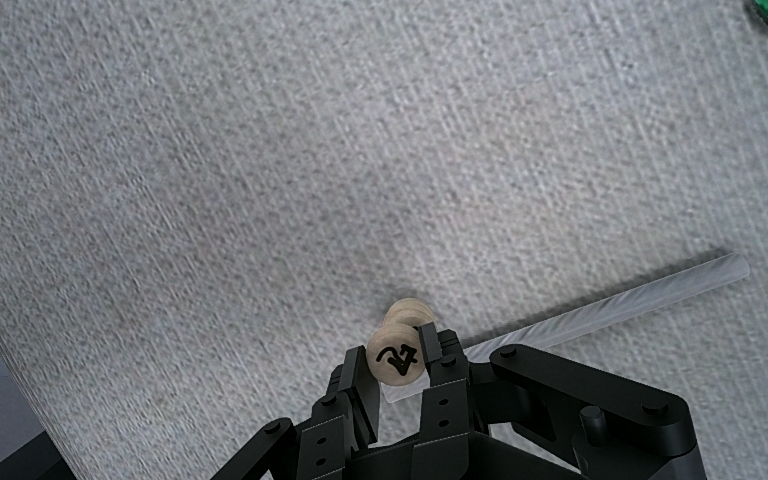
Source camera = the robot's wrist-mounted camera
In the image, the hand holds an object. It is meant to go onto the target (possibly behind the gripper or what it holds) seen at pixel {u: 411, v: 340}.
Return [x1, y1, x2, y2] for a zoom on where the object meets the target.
[320, 260, 470, 410]
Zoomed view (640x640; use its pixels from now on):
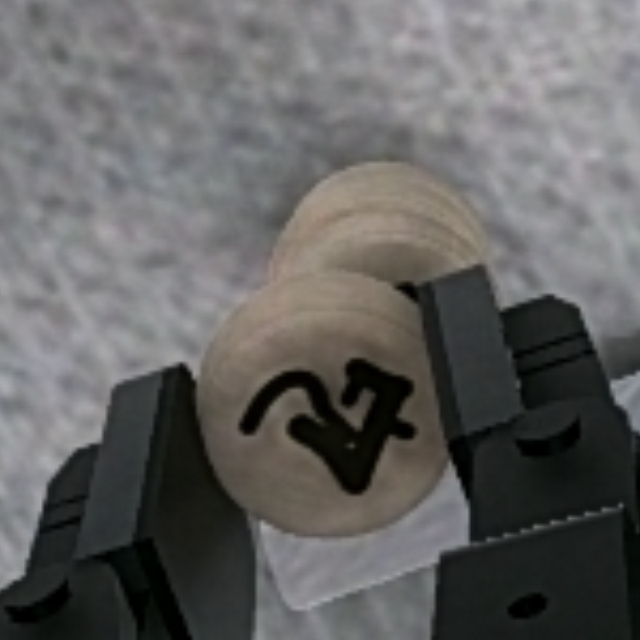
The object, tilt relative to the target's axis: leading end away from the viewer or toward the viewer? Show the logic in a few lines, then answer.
Leading end at (326, 375)
10 mm back along its center line: (330, 426)
If it were straight, that would be at (325, 414)
The difference has a component of 12.5 px away from the viewer
At about 10.29 px/mm, that's 12.5 / 10.29 = 1.2 mm
Its rear end leans asin(1.2 / 10) = 7° that way, so its leading end points toward the viewer
Final answer: Toward
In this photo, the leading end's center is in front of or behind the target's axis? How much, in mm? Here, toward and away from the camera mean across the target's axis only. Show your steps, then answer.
Leading end at (326, 375), target at (389, 345)
Gap along the axis ≈ 16.3 mm
Pushed straight on, it lands at (328, 320)
Its miss has a component of 24.7 px toward the viewer
Scale that way ≈ 9.12 px/mm
Offset = 24.7 / 9.12 = 2.7 mm
Final answer: In front, 2.7 mm
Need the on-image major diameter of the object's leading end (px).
243 px
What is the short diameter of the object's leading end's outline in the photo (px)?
219 px
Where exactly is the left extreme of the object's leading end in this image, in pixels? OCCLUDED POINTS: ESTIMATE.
(205, 378)
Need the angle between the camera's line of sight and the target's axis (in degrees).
20 degrees
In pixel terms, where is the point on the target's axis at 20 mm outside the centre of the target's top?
(393, 417)
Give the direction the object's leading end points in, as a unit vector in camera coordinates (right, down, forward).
[-0.01, -0.26, 0.97]
